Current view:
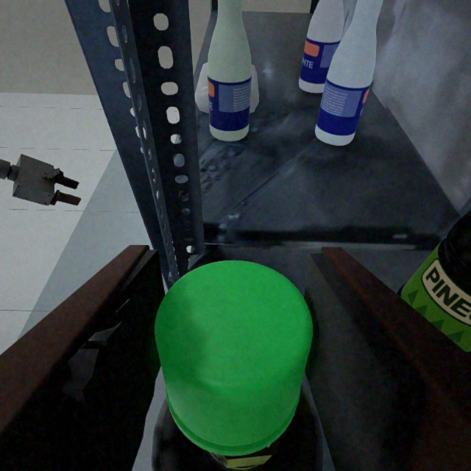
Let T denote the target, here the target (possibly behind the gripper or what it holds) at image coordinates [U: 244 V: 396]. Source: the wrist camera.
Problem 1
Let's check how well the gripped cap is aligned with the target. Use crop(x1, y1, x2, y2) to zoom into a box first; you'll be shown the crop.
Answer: crop(80, 221, 330, 471)
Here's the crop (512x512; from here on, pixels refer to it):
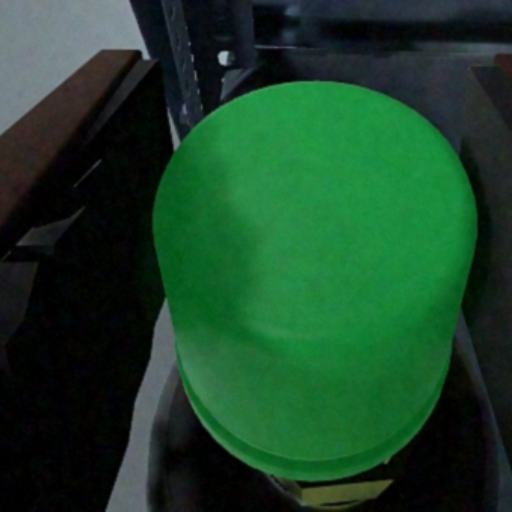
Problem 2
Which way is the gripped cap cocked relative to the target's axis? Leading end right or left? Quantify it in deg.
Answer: right, 1°
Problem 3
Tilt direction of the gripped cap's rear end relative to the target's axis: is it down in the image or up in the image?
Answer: up
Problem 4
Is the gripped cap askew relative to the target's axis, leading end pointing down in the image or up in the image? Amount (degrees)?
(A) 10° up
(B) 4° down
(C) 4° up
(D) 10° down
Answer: D
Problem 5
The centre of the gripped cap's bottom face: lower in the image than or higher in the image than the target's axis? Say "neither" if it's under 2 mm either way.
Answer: higher
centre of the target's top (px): [336, 358]
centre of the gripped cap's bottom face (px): [313, 322]
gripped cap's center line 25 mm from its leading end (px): [315, 184]
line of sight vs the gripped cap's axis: 26°
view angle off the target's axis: 14°
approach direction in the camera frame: [-0.02, 0.67, 0.74]
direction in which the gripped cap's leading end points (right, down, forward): [-0.01, 0.79, 0.62]
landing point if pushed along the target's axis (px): [313, 333]
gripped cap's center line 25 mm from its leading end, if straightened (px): [318, 228]
